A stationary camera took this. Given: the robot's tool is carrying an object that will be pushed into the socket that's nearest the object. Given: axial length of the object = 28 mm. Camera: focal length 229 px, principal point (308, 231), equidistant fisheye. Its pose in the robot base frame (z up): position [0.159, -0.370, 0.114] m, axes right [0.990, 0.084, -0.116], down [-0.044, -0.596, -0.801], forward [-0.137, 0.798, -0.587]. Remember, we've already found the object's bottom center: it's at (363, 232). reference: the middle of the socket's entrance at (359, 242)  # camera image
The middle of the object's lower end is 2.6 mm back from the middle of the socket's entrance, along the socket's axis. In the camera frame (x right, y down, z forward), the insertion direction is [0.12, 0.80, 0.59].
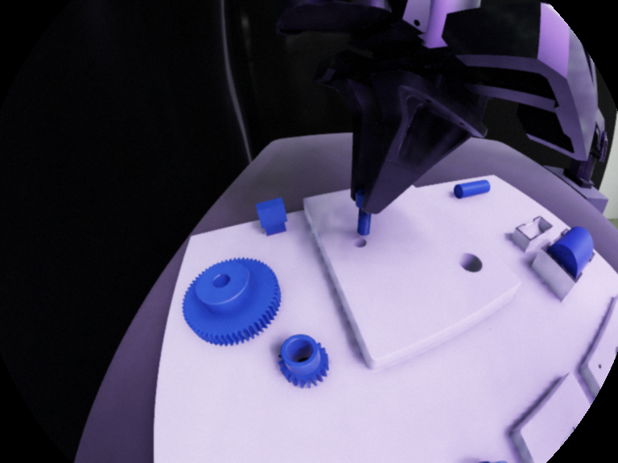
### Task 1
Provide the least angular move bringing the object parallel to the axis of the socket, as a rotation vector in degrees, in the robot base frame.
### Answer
[2, -3, 0]
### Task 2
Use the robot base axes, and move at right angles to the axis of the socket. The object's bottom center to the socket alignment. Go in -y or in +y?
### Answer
-y
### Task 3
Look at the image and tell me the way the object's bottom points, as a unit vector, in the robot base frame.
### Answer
[-0.05, -0.04, -1.00]
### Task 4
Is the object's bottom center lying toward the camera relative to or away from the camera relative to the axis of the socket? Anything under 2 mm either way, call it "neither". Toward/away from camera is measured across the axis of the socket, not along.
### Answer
Away
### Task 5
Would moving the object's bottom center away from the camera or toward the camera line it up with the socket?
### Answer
Toward
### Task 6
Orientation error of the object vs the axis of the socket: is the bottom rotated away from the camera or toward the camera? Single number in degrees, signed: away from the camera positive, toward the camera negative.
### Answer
-3
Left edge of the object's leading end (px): (357, 232)
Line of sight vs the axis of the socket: 51°
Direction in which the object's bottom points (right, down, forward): [0.07, 0.83, 0.56]
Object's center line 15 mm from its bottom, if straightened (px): (363, 213)
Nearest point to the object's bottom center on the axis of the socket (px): (359, 239)
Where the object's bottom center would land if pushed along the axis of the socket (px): (363, 235)
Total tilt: 3°
